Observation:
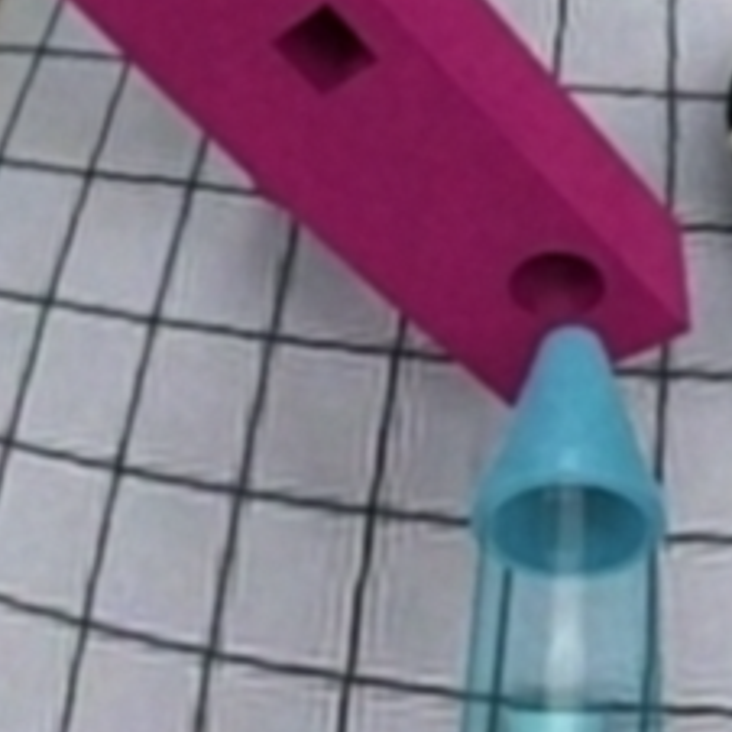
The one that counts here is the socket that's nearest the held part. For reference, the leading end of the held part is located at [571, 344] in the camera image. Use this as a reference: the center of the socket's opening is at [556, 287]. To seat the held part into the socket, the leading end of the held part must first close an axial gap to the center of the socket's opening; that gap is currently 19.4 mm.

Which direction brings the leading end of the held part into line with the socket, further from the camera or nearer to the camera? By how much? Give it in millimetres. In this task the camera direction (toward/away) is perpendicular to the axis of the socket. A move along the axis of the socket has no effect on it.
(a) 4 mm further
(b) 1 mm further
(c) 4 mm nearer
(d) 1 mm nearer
a
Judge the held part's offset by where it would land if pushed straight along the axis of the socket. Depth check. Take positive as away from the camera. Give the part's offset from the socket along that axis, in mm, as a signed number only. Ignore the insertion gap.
-4
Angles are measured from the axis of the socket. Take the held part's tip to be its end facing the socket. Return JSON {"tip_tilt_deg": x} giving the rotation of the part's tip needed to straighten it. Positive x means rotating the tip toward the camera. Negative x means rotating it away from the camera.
{"tip_tilt_deg": 5}
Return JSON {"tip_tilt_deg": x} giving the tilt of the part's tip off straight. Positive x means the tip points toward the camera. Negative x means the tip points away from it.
{"tip_tilt_deg": -5}
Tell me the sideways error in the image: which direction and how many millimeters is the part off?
Right, 3 mm
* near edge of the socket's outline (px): [557, 252]
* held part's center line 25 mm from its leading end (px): [570, 438]
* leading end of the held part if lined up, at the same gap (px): [554, 355]
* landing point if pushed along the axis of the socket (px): [572, 275]
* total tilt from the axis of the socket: 5°
